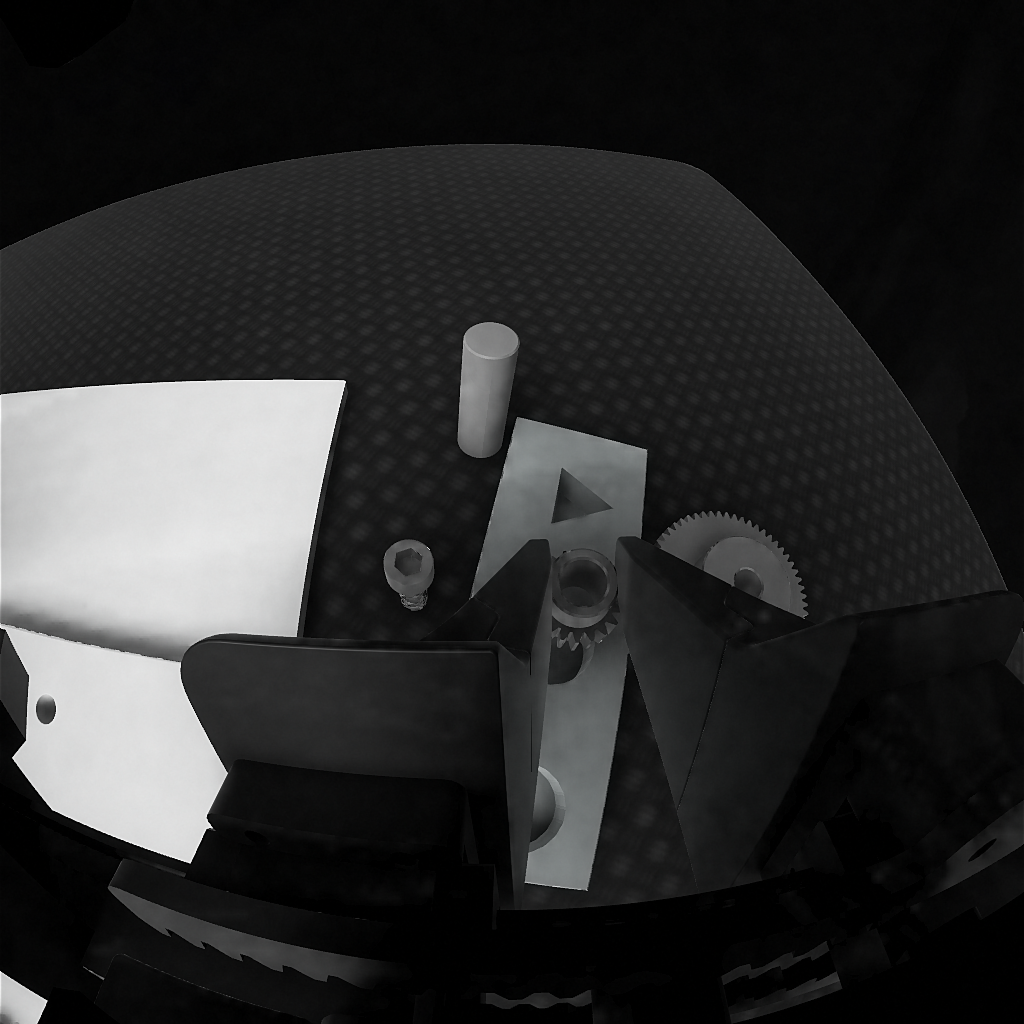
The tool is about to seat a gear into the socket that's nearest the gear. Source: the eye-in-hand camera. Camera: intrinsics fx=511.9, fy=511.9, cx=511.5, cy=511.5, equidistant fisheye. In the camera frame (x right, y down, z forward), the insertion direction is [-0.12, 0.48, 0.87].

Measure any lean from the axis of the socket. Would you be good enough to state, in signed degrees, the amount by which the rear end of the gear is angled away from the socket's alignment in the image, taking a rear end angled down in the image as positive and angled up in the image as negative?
+4.0°
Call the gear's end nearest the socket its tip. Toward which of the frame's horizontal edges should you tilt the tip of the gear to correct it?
Toward the bottom edge
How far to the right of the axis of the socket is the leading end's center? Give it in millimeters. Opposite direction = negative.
4.0
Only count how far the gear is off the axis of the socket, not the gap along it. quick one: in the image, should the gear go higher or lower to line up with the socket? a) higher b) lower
b
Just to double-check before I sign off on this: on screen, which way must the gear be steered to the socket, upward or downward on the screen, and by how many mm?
Downward, 6.2 mm
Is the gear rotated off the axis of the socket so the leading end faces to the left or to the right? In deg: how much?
right, 7.4°
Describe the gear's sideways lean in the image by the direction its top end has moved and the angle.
Left, 7.4°
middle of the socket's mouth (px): (550, 640)
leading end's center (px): (573, 606)
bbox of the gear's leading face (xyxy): [528, 563, 618, 650]
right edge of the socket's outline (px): (594, 640)
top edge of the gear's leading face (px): (572, 563)
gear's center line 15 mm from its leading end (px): (580, 589)
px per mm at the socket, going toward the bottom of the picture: 3.7
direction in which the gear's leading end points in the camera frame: [0.01, 0.42, 0.91]
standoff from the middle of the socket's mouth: 10.2 mm
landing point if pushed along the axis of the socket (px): (565, 618)
